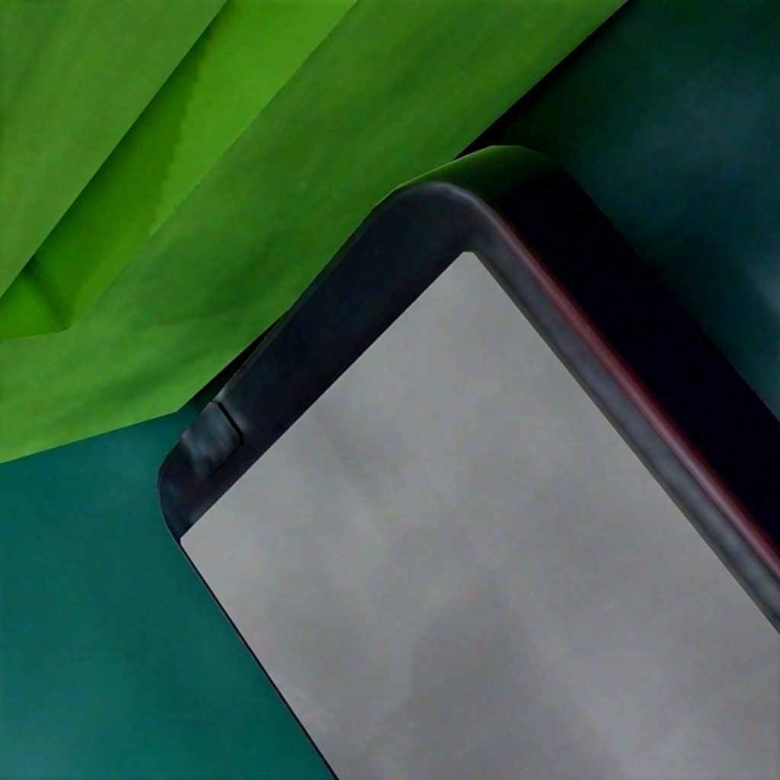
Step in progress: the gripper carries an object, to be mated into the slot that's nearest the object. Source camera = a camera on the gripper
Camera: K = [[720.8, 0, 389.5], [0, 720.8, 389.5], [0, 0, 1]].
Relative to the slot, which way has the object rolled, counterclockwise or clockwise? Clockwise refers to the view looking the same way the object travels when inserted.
Counterclockwise

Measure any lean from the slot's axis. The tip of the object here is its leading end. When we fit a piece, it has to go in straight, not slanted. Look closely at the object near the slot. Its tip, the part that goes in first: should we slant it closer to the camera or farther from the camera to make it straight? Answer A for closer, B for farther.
A

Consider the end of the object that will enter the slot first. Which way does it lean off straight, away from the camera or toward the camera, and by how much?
Away from the camera, 2°

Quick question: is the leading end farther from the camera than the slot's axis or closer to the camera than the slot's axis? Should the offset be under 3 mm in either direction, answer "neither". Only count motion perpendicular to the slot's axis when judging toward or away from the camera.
Farther

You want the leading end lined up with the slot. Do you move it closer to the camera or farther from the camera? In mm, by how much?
6 mm closer

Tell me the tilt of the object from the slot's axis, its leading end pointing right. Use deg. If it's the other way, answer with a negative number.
-3

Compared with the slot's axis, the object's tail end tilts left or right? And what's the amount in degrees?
3° right

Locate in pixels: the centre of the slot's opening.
[172, 152]

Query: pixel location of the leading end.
[287, 330]

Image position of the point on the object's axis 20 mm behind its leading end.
[426, 519]

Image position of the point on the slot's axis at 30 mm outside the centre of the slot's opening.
[375, 464]

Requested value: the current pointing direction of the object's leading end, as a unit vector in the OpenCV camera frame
[-0.60, -0.79, 0.14]

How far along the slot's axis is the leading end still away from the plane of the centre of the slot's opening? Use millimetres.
16 mm

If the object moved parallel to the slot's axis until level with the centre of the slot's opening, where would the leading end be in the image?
[191, 183]
